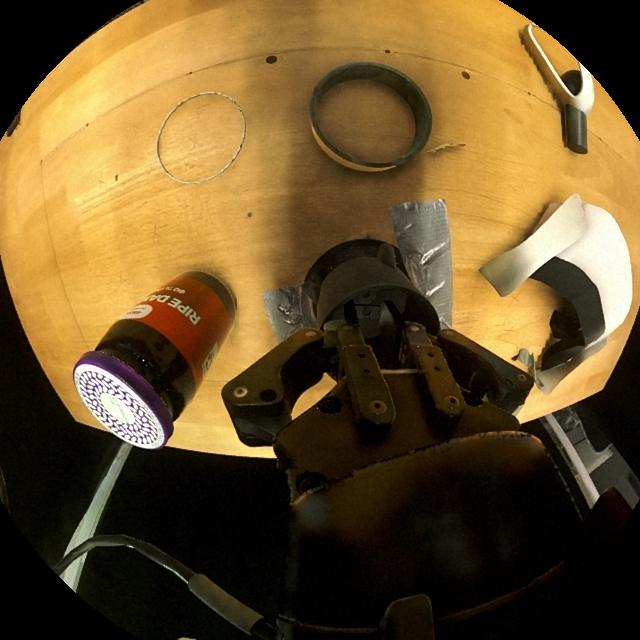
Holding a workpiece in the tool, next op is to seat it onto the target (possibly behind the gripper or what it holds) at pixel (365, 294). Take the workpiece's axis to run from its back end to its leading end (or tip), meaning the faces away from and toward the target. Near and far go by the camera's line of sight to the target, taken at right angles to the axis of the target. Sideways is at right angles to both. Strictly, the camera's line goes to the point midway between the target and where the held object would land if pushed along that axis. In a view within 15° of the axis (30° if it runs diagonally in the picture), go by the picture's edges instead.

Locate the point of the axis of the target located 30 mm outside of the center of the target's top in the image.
[372, 309]
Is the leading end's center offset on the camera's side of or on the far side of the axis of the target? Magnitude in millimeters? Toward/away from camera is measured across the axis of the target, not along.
3.2 mm to the camera's side
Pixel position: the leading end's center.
[365, 310]
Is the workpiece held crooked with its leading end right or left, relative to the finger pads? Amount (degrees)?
Hard to tell from this view: probably between 29 degrees left and 26 degrees right. A closer look or another angle would help.
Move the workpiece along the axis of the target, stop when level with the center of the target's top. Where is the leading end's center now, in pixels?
[359, 292]
